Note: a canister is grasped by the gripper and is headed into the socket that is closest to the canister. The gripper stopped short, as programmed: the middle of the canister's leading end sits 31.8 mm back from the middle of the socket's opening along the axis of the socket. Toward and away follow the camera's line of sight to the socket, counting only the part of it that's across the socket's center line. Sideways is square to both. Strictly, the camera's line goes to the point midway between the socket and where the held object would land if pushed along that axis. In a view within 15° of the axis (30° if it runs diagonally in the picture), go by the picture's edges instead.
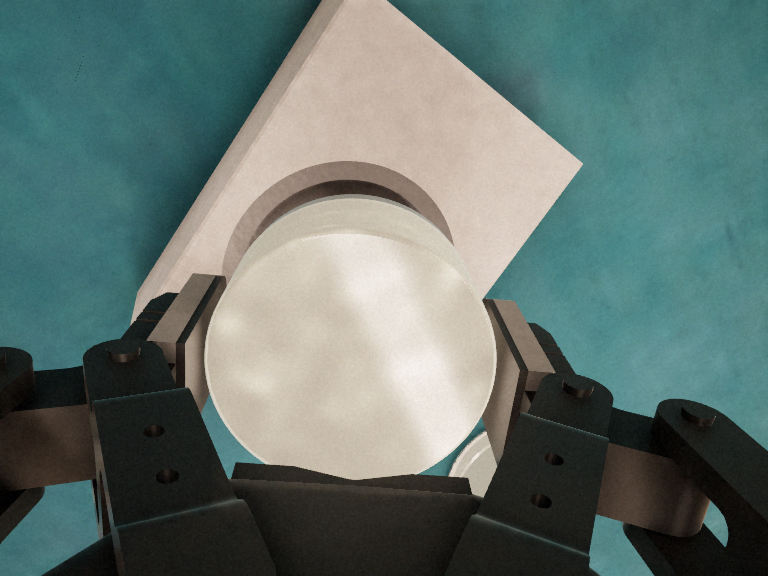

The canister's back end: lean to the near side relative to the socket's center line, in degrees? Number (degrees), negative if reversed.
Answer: 7.0

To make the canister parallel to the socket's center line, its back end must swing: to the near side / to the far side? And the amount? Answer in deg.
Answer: Far side, 7.0 deg

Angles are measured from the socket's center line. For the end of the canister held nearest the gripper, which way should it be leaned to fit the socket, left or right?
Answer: right

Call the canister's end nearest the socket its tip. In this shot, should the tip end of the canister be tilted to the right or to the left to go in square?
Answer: It should be tilted to the left.

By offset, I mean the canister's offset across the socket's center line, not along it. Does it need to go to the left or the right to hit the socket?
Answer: right

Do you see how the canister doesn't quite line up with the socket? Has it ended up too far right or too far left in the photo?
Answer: It's ended up too far left.

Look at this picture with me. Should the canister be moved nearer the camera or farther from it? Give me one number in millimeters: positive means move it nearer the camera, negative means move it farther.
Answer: -6.2 mm

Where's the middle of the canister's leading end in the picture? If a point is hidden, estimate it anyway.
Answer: [353, 309]

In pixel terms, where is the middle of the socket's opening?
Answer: [343, 279]

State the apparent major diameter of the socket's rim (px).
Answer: 202 px

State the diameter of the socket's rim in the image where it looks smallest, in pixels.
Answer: 184 px

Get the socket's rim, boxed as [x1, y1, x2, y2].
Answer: [240, 179, 439, 368]

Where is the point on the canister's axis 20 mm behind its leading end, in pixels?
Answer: [352, 346]

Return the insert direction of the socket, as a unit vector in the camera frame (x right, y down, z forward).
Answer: [-0.25, -0.37, 0.89]

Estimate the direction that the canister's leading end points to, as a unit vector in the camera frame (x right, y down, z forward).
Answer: [-0.03, -0.36, 0.93]

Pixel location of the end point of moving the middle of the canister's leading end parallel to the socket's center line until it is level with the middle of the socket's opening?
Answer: [329, 264]

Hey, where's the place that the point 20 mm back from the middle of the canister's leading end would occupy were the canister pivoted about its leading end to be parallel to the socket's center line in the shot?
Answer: [373, 347]
